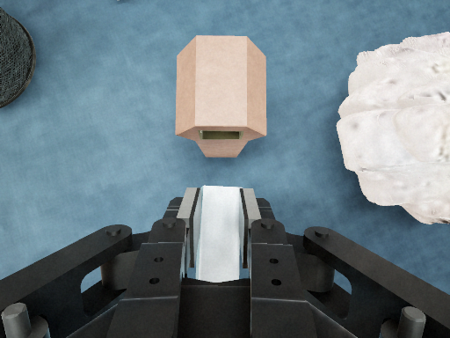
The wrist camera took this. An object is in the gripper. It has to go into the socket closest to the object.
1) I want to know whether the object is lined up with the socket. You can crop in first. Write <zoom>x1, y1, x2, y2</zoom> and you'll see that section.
<zoom>130, 60, 390, 320</zoom>
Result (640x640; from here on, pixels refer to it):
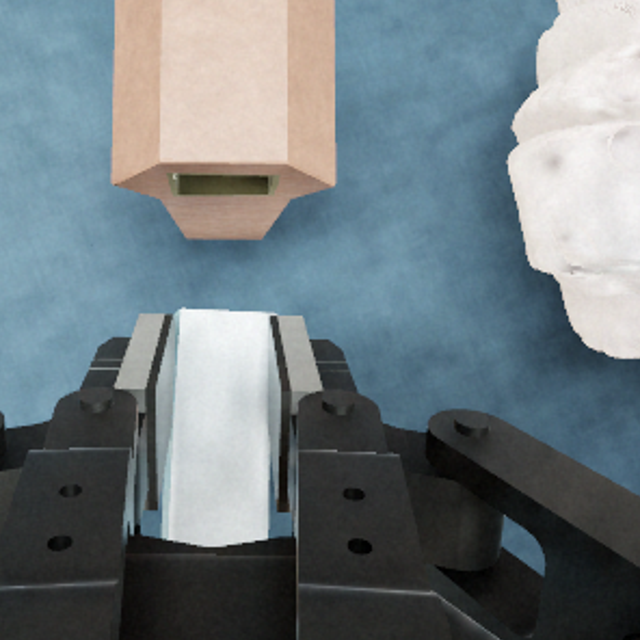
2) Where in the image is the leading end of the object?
(221,315)
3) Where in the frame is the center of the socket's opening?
(223,185)
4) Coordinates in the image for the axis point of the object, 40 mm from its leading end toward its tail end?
(219,513)
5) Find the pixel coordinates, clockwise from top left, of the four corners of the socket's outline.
(172,174), (274,175), (268,195), (178,195)
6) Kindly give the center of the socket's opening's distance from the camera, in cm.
17.0 cm
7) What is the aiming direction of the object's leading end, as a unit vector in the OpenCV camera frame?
[0.00, -0.95, 0.31]
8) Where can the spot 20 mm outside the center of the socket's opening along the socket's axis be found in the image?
(223,278)
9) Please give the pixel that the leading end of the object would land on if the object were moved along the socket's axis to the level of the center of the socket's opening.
(221,185)
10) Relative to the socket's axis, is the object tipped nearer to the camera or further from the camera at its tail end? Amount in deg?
Nearer, 12 degrees
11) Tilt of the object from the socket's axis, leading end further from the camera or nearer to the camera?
Further
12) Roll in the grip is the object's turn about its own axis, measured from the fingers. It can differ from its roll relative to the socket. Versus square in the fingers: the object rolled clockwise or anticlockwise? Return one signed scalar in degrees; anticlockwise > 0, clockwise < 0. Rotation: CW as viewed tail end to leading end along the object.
-11
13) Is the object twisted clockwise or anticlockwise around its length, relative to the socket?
Clockwise
